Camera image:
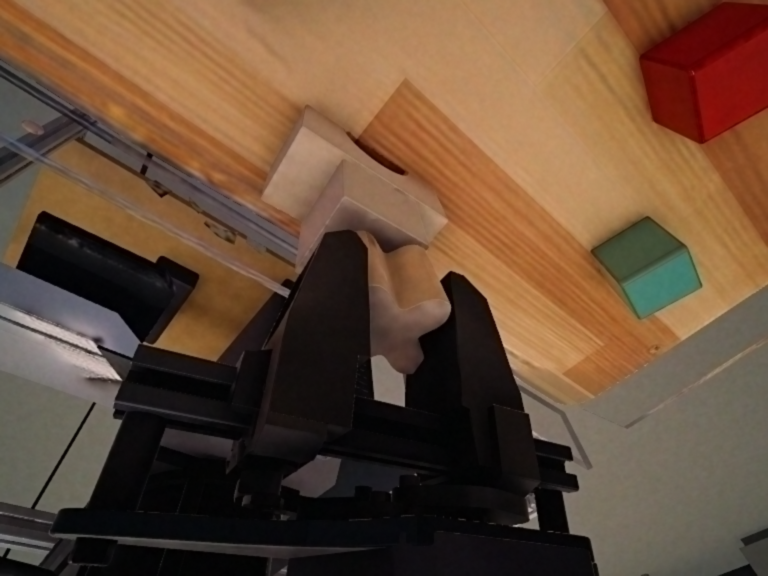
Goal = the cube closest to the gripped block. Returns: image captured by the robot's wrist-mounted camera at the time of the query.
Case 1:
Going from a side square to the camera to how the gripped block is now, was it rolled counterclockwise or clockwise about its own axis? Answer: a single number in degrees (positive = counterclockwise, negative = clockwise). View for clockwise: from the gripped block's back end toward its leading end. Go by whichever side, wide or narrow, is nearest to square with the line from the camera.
-31
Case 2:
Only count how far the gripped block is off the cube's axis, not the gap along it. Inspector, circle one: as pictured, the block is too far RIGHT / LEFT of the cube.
Right
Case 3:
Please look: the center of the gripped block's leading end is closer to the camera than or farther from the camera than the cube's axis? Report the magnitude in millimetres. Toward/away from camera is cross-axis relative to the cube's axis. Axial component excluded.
3.0 mm farther
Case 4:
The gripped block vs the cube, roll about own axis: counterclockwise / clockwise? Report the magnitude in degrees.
14 degrees counterclockwise
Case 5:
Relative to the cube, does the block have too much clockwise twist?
No.
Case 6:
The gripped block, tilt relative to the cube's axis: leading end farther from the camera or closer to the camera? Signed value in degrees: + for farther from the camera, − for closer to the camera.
3
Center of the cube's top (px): (361, 259)
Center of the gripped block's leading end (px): (376, 273)
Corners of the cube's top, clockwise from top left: (344, 195), (431, 246), (376, 312), (292, 272)
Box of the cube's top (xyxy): [292, 195, 431, 312]
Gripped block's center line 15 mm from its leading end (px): (383, 302)
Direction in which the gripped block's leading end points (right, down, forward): [-0.14, -0.55, 0.82]
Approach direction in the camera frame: [-0.09, -0.60, 0.79]
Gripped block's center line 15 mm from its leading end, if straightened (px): (381, 305)
